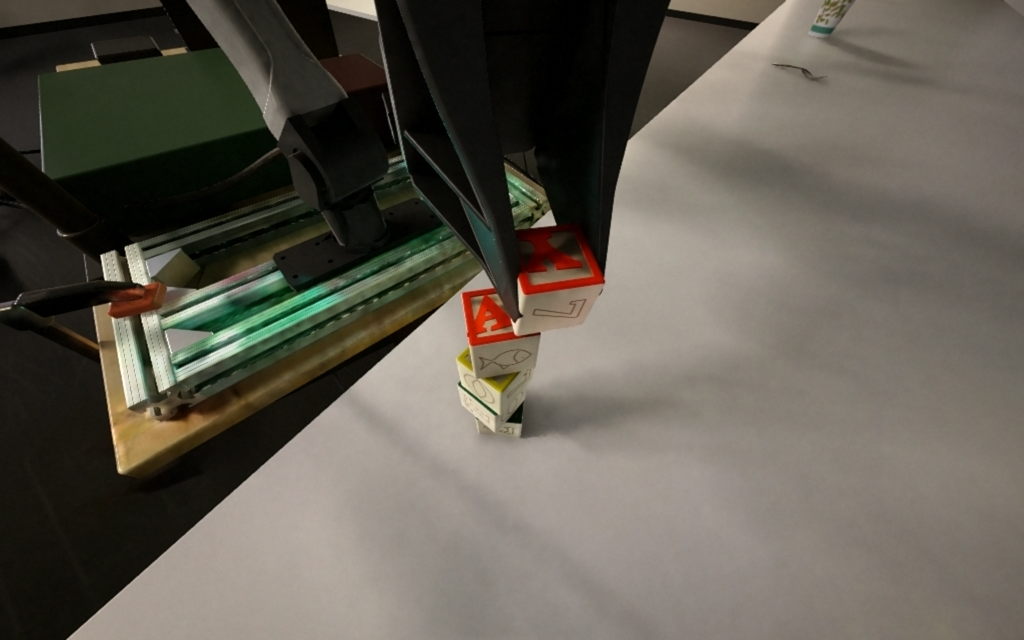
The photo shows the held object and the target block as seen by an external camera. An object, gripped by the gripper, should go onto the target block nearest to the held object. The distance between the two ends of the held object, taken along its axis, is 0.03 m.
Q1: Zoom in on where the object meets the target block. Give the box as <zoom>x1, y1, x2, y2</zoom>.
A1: <zoom>440, 170, 680, 410</zoom>
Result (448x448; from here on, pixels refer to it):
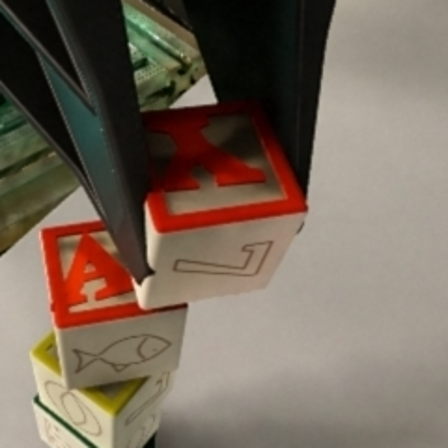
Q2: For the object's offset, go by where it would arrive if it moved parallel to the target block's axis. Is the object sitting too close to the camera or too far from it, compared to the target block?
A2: Too far
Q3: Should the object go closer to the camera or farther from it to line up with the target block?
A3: Closer
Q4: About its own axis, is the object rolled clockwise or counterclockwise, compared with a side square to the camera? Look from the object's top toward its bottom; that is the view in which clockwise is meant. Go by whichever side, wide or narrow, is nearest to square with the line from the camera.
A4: counterclockwise
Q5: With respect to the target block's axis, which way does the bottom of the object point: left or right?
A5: left
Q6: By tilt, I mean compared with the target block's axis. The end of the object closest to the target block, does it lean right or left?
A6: It leans left.
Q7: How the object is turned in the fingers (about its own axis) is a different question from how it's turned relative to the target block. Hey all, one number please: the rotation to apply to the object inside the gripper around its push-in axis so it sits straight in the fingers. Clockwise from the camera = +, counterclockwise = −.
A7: -7.5°
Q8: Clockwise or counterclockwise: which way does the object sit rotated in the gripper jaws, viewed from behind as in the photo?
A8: Clockwise
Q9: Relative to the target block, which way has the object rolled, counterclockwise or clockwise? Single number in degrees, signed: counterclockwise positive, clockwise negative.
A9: 1.7
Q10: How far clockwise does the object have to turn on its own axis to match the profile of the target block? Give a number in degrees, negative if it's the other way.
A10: 1.7
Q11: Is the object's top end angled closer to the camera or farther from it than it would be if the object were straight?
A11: It's angled closer to the camera.
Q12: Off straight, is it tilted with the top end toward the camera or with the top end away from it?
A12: Top toward
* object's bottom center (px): [187, 246]
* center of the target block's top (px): [110, 264]
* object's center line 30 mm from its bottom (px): [211, 158]
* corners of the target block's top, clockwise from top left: [37, 225], [159, 209], [190, 307], [53, 329]
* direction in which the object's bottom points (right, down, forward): [-0.08, 0.51, 0.86]
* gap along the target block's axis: 2.0 mm
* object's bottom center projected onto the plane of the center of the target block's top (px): [186, 251]
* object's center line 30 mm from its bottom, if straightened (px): [202, 146]
